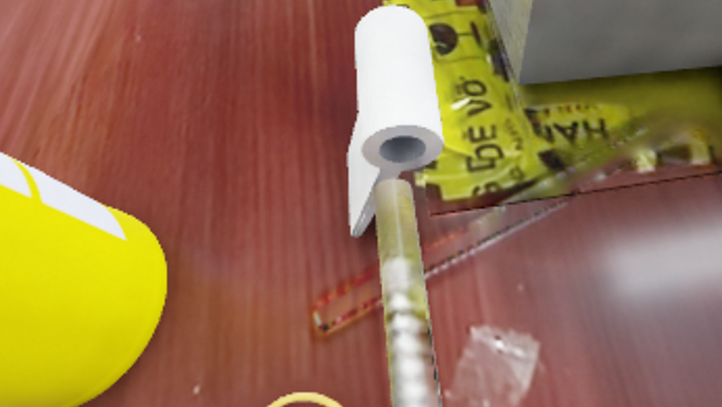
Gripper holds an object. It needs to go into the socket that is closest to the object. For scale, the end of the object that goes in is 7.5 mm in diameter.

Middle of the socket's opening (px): (402, 150)
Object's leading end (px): (392, 189)
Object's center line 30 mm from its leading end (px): (411, 347)
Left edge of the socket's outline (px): (378, 152)
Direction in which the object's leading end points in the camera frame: [-0.13, -0.87, 0.47]
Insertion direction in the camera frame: [-0.10, -0.92, 0.37]
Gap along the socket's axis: 9.1 mm
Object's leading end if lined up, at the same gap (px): (406, 189)
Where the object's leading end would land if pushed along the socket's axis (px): (389, 150)
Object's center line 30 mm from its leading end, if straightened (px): (406, 350)
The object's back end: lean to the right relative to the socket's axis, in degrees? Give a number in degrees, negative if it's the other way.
+1.9
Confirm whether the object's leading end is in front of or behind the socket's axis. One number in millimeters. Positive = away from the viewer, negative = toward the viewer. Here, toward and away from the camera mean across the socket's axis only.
-0.4
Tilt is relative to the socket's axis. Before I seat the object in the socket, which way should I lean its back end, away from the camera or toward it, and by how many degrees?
Away from the camera, by 6.3 degrees.
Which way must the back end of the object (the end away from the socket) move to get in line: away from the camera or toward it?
Away from the camera
